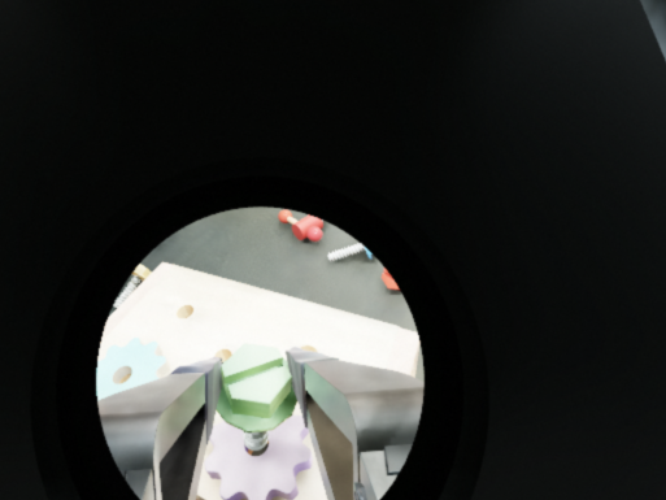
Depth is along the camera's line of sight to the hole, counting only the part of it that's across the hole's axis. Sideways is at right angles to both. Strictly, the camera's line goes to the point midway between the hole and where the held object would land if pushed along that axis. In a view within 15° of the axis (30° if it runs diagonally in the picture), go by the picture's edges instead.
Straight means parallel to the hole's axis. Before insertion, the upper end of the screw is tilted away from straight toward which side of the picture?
Right

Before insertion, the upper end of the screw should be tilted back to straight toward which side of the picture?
Left

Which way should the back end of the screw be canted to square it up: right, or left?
It should be canted left.
